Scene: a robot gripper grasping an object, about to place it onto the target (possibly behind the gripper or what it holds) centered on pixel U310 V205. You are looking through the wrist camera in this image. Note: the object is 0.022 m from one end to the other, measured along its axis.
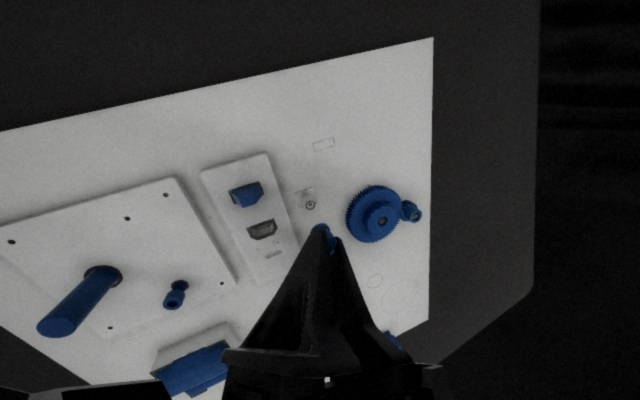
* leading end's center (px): (319, 230)
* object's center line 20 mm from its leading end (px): (331, 250)
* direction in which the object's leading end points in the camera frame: [-0.38, -0.50, 0.77]
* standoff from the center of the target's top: 29 mm
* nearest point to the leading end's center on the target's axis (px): (321, 221)

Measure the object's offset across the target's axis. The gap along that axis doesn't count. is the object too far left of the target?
yes

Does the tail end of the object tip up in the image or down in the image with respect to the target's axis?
down

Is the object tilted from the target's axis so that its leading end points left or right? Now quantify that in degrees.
left, 5.0°

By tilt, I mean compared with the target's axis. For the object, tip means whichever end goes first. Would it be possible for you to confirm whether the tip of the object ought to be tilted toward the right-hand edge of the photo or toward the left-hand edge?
It ought to be tilted toward the right-hand edge.

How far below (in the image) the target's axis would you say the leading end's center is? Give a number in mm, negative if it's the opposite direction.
8

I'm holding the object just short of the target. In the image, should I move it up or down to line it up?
up
